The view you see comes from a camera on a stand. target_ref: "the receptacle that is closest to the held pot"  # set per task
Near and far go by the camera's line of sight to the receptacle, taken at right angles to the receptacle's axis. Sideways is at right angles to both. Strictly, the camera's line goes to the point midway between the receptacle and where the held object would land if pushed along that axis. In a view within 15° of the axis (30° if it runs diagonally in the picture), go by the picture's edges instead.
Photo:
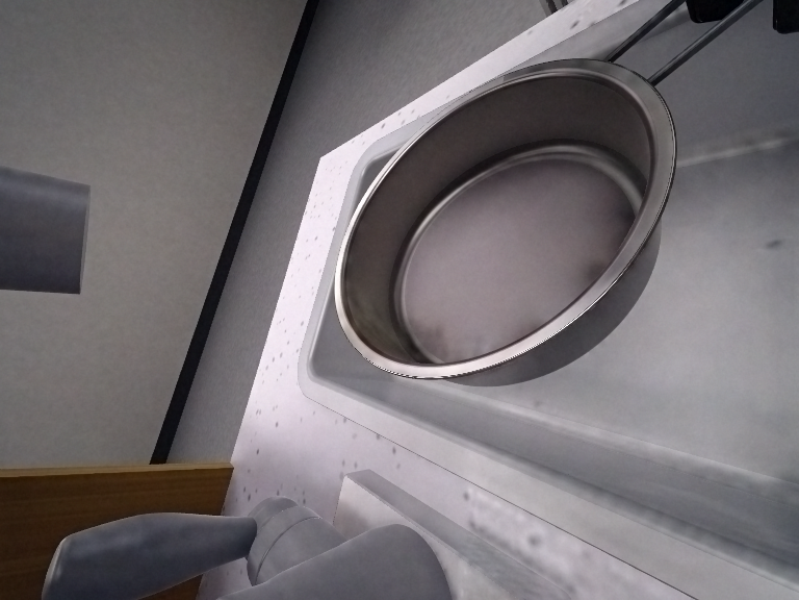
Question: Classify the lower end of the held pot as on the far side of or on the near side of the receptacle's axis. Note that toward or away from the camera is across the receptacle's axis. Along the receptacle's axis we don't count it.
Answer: near side

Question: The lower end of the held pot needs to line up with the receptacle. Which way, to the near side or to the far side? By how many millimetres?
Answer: 28 mm to the far side

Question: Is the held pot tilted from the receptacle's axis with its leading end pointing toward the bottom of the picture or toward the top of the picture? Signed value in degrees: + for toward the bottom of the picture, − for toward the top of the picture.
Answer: 8

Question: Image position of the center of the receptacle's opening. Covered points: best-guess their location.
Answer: (477, 245)

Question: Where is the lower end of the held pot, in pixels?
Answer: (496, 258)

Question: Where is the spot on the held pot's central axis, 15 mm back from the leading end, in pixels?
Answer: (475, 234)

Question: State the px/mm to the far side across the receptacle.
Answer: 1.7

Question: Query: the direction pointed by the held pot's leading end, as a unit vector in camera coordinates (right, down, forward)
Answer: [0.63, 0.41, 0.66]

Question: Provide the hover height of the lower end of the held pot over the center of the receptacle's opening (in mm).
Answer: 19

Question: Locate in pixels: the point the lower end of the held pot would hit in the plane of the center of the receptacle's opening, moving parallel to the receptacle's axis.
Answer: (522, 277)

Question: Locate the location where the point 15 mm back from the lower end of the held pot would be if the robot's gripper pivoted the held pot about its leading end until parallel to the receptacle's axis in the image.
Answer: (472, 240)
